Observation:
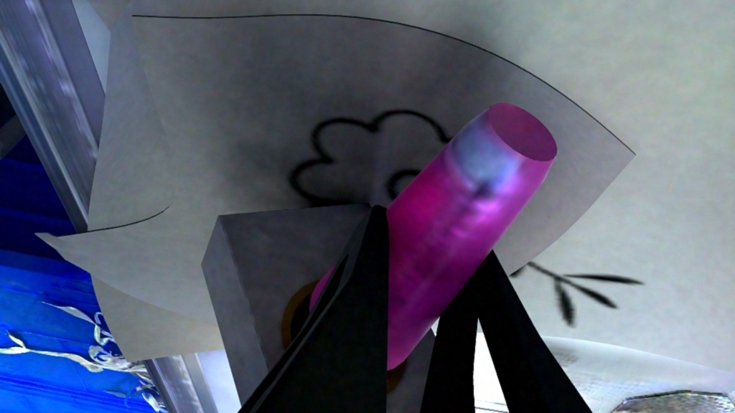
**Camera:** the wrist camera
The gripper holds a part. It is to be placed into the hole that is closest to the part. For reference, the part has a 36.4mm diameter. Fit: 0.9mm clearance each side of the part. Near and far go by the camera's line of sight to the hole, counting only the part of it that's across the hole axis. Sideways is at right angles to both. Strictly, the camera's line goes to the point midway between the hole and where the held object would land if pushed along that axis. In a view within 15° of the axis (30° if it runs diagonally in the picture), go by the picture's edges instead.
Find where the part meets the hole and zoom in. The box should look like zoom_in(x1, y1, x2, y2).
zoom_in(180, 23, 570, 413)
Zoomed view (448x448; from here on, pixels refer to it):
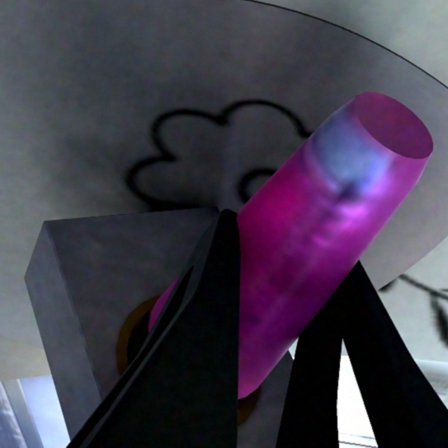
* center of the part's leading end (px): (211, 338)
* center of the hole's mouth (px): (191, 360)
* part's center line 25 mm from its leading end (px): (250, 291)
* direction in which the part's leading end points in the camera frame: [-0.40, 0.61, 0.69]
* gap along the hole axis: 1.01 cm
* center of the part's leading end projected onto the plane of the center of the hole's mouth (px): (197, 354)
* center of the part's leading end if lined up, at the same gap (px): (205, 344)
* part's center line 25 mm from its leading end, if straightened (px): (250, 291)
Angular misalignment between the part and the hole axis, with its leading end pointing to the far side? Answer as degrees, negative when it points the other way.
0
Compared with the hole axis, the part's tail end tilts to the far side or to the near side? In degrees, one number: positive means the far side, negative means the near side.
0
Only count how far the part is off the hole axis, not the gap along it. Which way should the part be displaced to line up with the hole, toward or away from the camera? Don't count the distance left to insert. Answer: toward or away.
toward
